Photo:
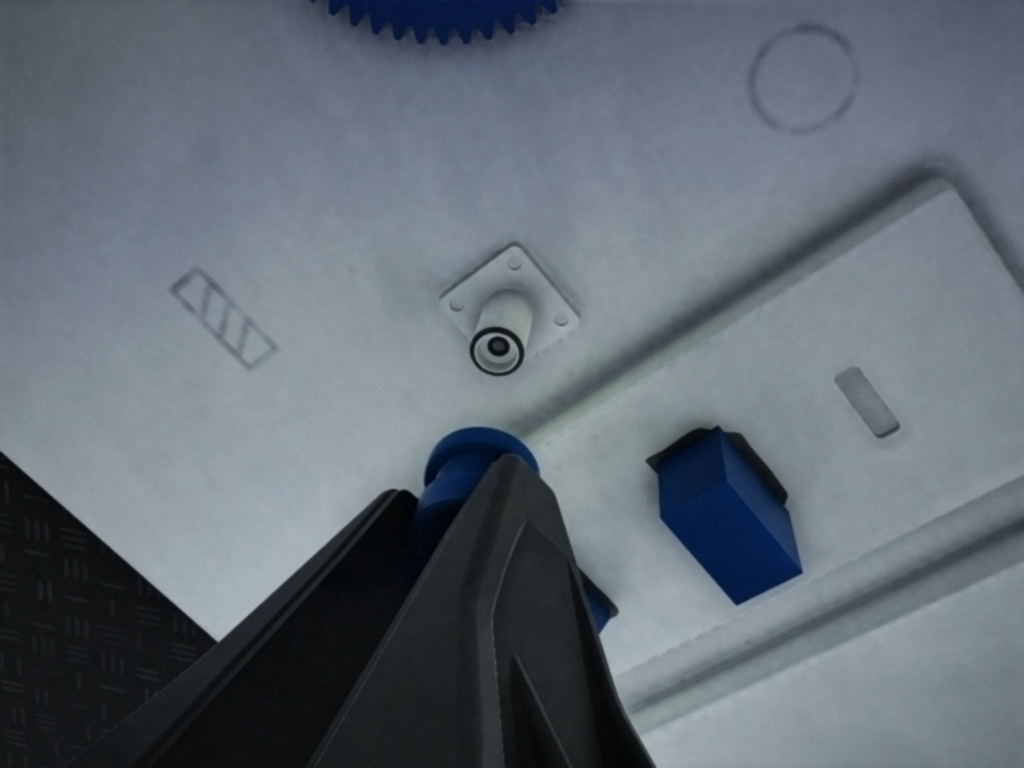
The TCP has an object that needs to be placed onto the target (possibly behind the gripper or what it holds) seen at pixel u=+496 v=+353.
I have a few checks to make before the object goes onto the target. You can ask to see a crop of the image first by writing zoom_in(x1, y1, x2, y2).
zoom_in(370, 270, 670, 570)
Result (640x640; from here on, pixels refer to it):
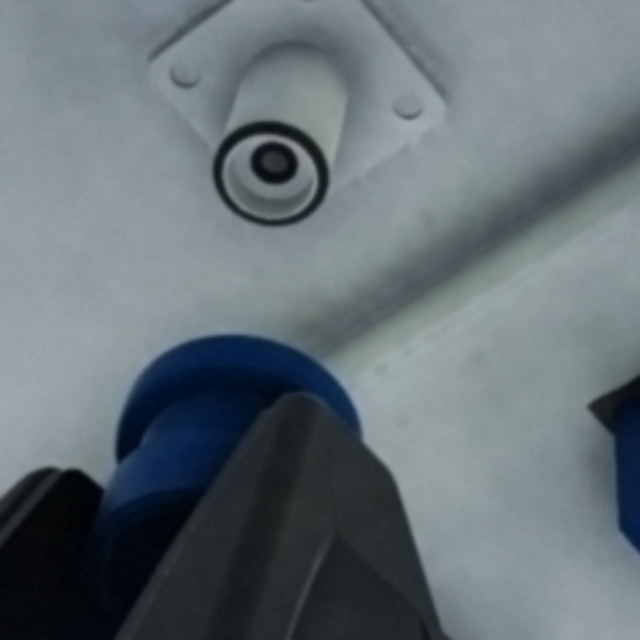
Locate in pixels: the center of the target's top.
[270, 177]
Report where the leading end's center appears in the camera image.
[243, 433]
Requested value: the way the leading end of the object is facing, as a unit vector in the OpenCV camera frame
[0.13, -0.49, 0.86]
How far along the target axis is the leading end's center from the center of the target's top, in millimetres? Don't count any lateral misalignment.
29.4 mm
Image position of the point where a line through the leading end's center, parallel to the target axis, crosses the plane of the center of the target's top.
[302, 205]
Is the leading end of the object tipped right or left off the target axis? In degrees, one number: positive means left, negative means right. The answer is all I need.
0
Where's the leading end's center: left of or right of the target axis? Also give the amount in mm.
Right, 2.8 mm
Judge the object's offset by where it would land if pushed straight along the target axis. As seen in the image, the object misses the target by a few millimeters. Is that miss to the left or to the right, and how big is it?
To the right, 2.8 mm
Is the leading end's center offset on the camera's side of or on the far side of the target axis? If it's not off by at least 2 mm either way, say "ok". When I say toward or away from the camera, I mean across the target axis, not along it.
ok
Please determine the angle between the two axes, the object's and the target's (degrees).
1°
